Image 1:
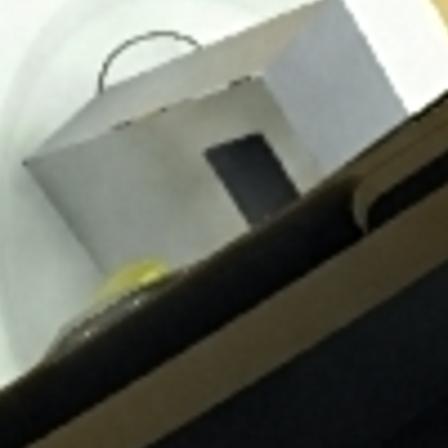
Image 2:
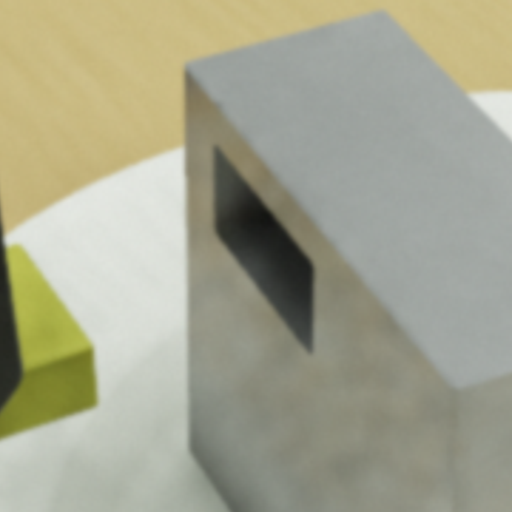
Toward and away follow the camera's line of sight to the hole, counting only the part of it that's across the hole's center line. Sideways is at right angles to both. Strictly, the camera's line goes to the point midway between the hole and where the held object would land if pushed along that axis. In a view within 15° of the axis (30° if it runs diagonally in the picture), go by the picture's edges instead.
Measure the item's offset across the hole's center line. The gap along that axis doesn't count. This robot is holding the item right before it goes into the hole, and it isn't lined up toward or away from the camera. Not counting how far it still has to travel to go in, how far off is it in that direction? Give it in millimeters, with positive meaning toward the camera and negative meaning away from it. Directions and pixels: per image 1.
-2.1 mm
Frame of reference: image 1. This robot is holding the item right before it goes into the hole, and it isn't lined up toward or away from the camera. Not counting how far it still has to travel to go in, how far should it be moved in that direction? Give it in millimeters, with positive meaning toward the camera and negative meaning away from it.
+2.1 mm
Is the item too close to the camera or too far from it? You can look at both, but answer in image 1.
Too far
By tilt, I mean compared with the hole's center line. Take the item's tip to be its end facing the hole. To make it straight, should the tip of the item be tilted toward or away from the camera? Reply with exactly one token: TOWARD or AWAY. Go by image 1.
AWAY
